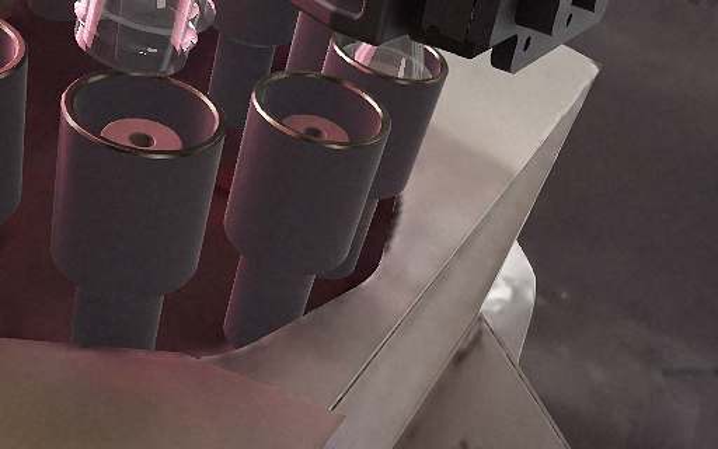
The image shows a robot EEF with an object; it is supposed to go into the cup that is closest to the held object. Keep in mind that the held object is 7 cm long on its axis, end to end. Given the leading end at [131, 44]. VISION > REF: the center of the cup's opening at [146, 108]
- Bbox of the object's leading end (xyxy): [74, 14, 186, 76]
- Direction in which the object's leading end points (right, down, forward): [-0.36, 0.74, 0.57]
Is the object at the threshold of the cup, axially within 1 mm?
No
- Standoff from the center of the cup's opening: 17 mm
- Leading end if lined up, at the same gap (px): [155, 47]
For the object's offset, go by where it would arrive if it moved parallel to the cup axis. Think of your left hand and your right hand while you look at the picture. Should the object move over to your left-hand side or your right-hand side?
It should move over to the right-hand side.
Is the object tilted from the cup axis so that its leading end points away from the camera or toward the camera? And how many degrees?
Away, 2 deg
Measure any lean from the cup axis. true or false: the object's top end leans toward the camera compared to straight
true
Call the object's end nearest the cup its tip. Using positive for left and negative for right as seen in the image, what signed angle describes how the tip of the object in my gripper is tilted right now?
6°
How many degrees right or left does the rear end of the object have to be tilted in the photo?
6° left.
